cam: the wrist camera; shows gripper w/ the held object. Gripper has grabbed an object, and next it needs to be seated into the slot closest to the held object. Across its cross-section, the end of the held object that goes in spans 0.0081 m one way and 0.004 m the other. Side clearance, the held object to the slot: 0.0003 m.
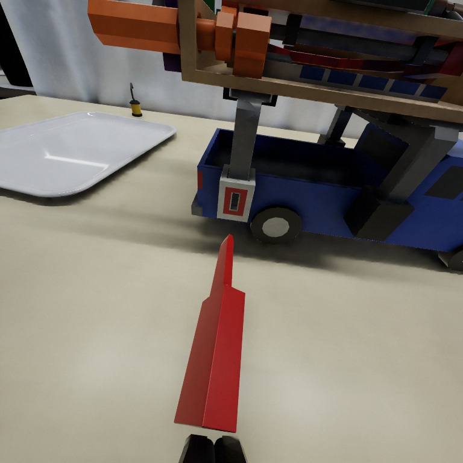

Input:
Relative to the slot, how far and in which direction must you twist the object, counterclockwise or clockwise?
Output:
Twist it 26° counterclockwise.

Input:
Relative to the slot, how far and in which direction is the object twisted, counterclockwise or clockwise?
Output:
It's twisted 26° clockwise.

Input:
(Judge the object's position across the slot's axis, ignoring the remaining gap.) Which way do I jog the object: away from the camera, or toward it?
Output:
toward

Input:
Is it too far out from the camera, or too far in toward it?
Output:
Too far out from the camera, 2 mm.

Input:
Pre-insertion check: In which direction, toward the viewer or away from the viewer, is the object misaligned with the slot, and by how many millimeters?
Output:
Away from the viewer, 2 mm
